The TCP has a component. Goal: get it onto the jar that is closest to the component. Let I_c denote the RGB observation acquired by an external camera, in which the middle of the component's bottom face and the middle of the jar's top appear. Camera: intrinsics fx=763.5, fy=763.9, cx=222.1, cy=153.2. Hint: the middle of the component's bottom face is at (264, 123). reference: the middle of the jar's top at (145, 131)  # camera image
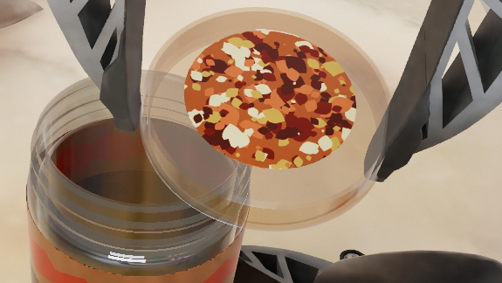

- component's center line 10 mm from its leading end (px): (269, 100)
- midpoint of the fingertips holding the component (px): (263, 124)
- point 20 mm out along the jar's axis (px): (150, 72)
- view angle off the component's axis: 37 degrees
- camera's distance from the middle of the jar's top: 20.8 cm
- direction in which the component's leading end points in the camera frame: [-0.09, 0.55, 0.83]
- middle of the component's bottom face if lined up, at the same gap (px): (147, 108)
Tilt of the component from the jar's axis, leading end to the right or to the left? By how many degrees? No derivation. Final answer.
1 degree right
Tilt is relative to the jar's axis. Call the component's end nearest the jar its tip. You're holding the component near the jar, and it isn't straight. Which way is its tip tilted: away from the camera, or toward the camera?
away
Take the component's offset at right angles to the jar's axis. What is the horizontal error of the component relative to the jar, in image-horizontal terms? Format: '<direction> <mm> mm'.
right 31.3 mm
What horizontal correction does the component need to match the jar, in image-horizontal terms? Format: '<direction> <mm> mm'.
left 31.3 mm
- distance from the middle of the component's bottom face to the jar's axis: 31.3 mm
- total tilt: 14 degrees
